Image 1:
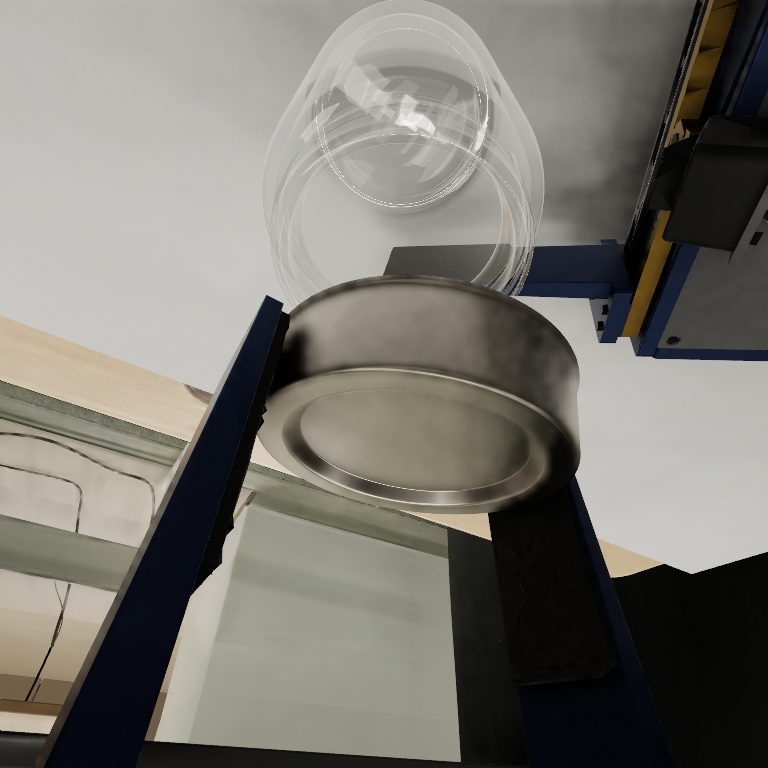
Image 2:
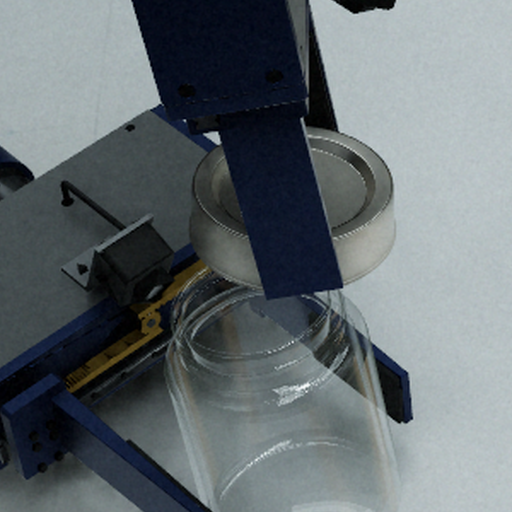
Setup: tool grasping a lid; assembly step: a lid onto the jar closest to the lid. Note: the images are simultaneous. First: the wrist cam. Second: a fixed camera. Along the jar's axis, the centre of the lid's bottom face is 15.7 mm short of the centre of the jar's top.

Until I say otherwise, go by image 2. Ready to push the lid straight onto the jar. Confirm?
Not yet. Swing the lid's back end 11° left and 3° to the far side, pivoting on its leading end. Move the lid 19.5 mm left and 14.5 mm to the near side. Then slide it straight on.
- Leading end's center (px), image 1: (418, 386)
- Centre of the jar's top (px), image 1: (399, 268)
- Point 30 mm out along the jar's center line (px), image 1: (398, 356)
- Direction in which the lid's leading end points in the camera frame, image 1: [0.15, -0.82, 0.55]
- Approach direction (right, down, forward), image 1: [0.03, -0.73, 0.68]
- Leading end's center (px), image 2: (292, 229)
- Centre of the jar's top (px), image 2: (253, 300)
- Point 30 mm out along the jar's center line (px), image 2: (236, 234)
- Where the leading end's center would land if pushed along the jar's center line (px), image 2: (300, 263)
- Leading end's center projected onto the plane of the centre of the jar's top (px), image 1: (417, 344)
